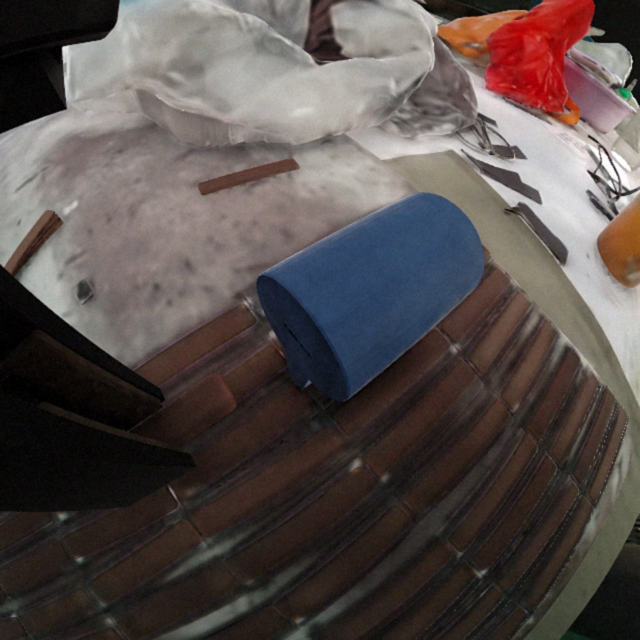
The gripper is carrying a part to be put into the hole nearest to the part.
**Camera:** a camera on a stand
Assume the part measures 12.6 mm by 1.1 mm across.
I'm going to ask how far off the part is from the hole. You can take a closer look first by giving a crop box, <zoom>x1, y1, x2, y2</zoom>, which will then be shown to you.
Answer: <zoom>80, 270, 320, 510</zoom>
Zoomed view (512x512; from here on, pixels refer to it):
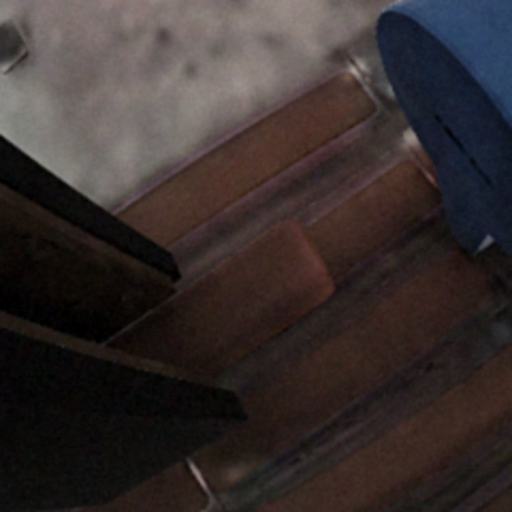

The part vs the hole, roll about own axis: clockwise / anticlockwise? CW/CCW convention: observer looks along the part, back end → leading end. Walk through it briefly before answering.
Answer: Across its leading end, its midline runs from (296,212) to (337,287)
Matched to the hole, that would run from (292,209) to (340,289)
So it's rolled about 12° anticlockwise
=> anticlockwise

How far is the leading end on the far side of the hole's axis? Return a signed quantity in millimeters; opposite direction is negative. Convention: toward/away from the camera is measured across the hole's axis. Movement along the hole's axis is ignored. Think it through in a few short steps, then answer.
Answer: Leading end at (315,249), hole at (464,151)
Gap along the axis ≈ 22.8 mm
Pushed straight in, it lands at (466,147)
Its miss has a component of 4.0 px nearer to the camera
Scale that way ≈ 1.99 px/mm
Offset = 4.0 / 1.99 = 2.0 mm
=> -2.0

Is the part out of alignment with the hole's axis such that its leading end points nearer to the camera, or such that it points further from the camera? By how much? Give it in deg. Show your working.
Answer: If it were straight, the part would be seen about 91° from end-on
It's seen about 99° from end-on
Its back end leans 99 - 91 = 8° further from the camera, so its leading end points nearer to the camera
=> nearer, 8°

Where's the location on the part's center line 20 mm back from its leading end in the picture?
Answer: (188,333)

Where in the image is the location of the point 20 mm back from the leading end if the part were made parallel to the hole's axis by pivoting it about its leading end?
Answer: (183,338)
